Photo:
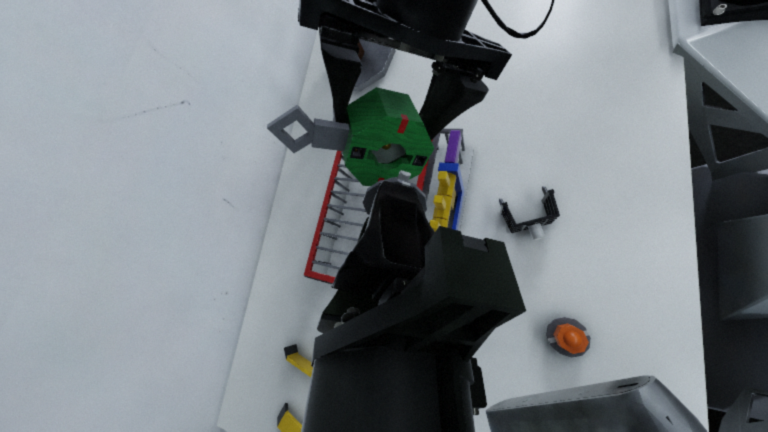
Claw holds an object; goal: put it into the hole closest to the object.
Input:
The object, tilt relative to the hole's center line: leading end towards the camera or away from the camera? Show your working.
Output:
Leading end at (396, 189)
10 mm back along its center line: (395, 199)
If it were straight, that would be at (400, 200)
The difference has a component of 1.5 px towards the camera
At about 0.96 px/mm, that's 1.5 / 0.96 = 1.6 mm
Its rear end leans asin(1.6 / 10) = 9° that way, so its leading end points away from the camera
Answer: Away
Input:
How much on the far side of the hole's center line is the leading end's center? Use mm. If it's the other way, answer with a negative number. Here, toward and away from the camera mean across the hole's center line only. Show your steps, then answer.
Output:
Leading end at (396, 189), hole at (390, 156)
Gap along the axis ≈ 38.2 mm
Pushed straight in, it lands at (384, 153)
Its miss has a component of 5.3 px towards the camera
Scale that way ≈ 0.99 px/mm
Offset = 5.3 / 0.99 = 5.4 mm
Answer: -5.4
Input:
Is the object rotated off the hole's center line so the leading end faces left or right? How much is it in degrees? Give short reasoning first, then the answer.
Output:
Leading end at (396, 189)
10 mm back along its center line: (395, 199)
If it were straight, that would be at (400, 200)
The difference has a component of 4.3 px left
At about 1.53 px/mm, that's 4.3 / 1.53 = 2.8 mm
Its rear end leans asin(2.8 / 10) = 16° that way, so its leading end points right
Answer: 16 degrees right
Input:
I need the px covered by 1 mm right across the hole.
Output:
1.3
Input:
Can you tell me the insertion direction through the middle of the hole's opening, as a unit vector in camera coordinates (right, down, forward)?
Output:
[-0.21, -0.78, 0.59]
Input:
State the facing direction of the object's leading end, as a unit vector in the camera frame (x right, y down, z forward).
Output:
[0.10, -0.74, 0.66]
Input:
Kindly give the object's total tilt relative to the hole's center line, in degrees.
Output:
18
